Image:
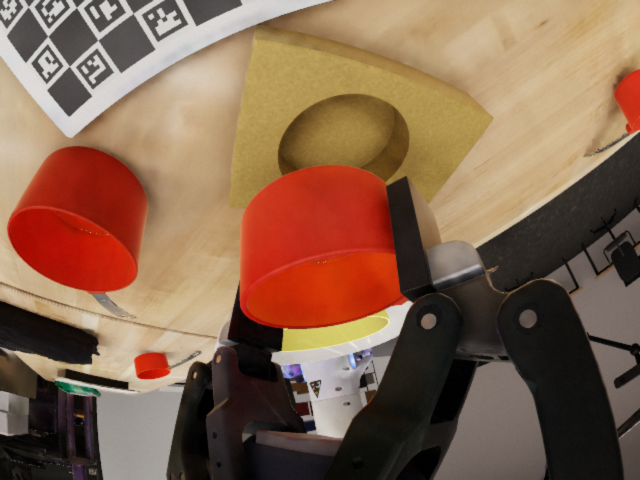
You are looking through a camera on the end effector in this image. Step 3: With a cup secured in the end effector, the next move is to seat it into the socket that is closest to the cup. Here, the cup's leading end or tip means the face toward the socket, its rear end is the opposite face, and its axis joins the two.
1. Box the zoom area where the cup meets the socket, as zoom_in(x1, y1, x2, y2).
zoom_in(170, 0, 530, 360)
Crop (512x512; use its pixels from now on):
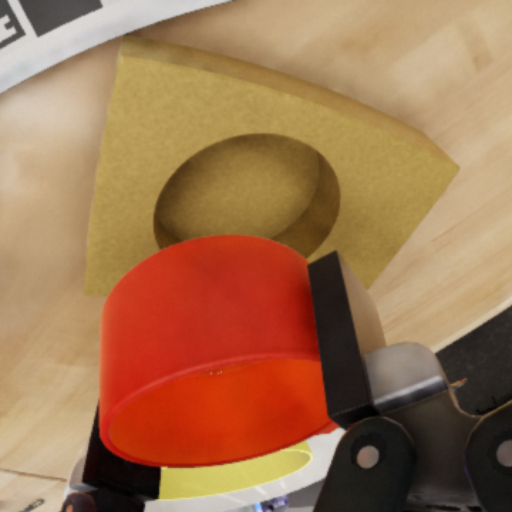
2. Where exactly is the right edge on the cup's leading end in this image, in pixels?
(316, 284)
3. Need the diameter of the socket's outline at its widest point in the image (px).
192
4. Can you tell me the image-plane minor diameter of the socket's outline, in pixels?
145
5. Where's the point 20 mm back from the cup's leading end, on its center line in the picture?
(226, 376)
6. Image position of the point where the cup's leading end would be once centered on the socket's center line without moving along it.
(279, 293)
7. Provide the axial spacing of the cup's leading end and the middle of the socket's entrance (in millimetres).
33
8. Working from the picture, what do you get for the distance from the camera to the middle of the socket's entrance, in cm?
13.3 cm
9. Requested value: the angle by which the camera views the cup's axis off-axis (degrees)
53.0
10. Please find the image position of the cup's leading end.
(212, 314)
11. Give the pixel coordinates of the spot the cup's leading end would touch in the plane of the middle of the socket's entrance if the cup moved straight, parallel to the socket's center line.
(195, 237)
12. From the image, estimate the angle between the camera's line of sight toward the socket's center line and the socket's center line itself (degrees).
41.4
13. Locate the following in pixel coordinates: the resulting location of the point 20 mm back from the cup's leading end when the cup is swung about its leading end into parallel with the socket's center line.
(226, 376)
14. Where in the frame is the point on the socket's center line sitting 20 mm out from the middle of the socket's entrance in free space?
(267, 261)
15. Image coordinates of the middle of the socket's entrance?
(250, 219)
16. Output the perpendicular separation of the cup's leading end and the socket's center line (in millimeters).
19
